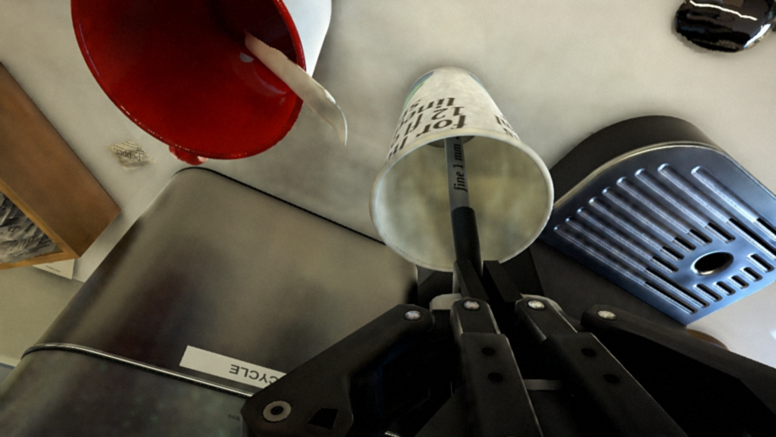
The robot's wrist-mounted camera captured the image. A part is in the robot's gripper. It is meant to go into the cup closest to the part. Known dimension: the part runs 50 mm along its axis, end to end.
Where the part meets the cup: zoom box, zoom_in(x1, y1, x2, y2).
zoom_in(310, 30, 600, 320)
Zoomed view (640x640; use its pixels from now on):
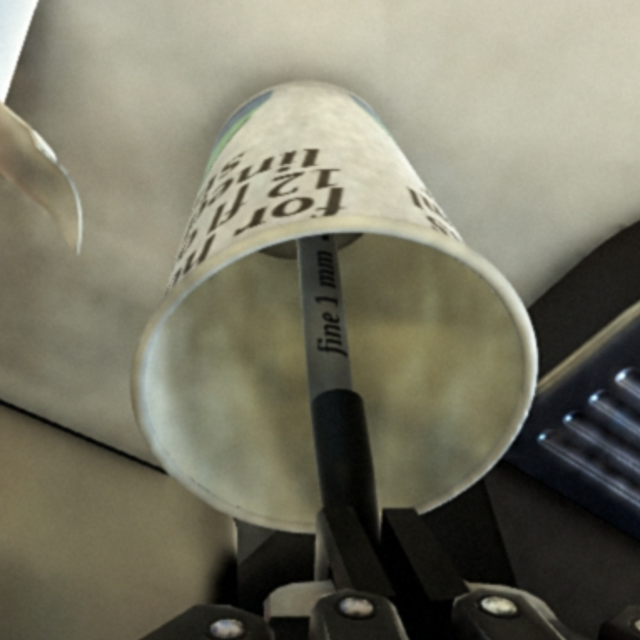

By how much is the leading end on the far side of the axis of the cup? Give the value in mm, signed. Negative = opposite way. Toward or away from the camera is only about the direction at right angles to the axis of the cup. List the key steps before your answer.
Leading end at (336, 406), cup at (329, 401)
Gap along the axis ≈ 1.5 mm
Pushed straight in, it lands at (336, 402)
Its miss has a component of 2.1 px away from the camera
Scale that way ≈ 3.45 px/mm
Offset = 2.1 / 3.45 = 0.6 mm
Final answer: 0.6

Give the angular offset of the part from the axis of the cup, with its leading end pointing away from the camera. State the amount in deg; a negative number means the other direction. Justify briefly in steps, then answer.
Leading end at (336, 406)
20 mm back along its center line: (346, 478)
If it were straight, that would be at (345, 469)
The difference has a component of 10.0 px away from the camera
At about 3.49 px/mm, that's 10.0 / 3.49 = 2.9 mm
Its rear end leans asin(2.9 / 20) = 8° that way, so its leading end points towards the camera
Final answer: -8
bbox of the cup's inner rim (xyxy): [144, 233, 524, 527]
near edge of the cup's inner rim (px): (305, 236)
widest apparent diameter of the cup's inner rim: 381 px
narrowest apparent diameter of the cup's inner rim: 291 px
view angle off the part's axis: 48°
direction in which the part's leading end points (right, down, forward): [0.02, -0.75, 0.66]
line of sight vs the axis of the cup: 40°
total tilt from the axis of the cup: 8°
